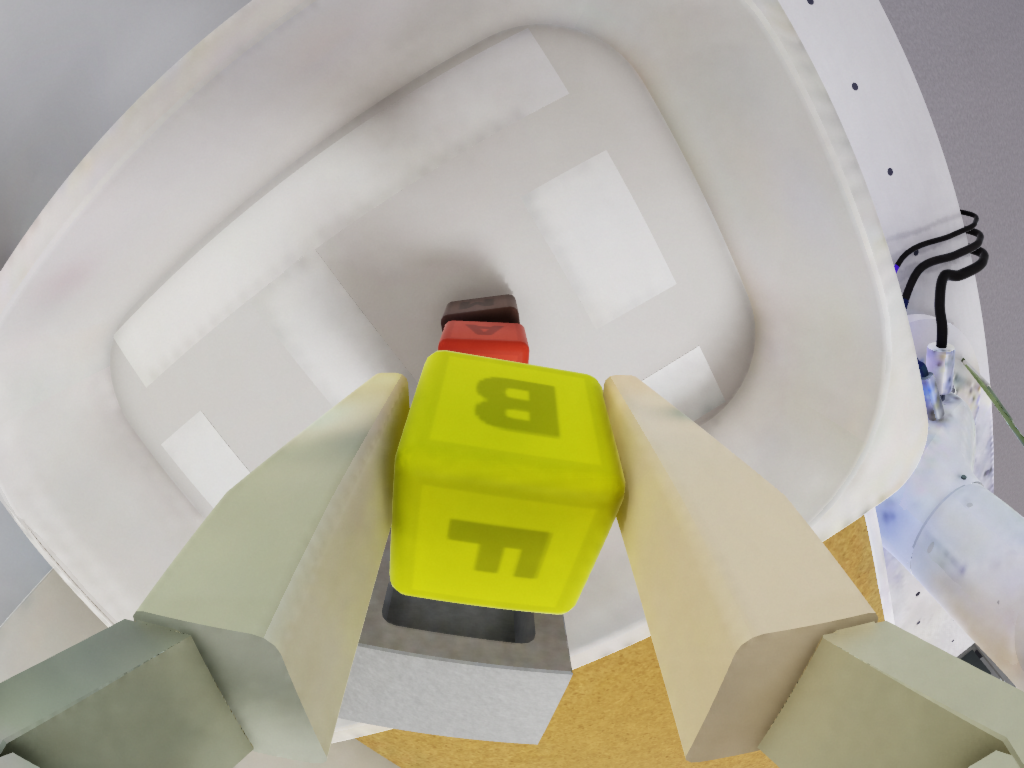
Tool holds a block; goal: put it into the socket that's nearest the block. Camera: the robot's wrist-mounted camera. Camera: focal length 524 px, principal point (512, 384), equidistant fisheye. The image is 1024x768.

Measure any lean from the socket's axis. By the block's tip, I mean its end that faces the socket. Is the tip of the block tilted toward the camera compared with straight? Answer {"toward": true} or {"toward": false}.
{"toward": false}
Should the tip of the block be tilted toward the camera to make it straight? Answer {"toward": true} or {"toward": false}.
{"toward": true}
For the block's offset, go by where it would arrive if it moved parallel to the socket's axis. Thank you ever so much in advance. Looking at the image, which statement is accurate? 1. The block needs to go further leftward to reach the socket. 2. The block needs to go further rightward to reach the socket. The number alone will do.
1
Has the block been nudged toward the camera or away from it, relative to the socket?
Toward it
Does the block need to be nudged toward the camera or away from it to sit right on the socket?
Away from it
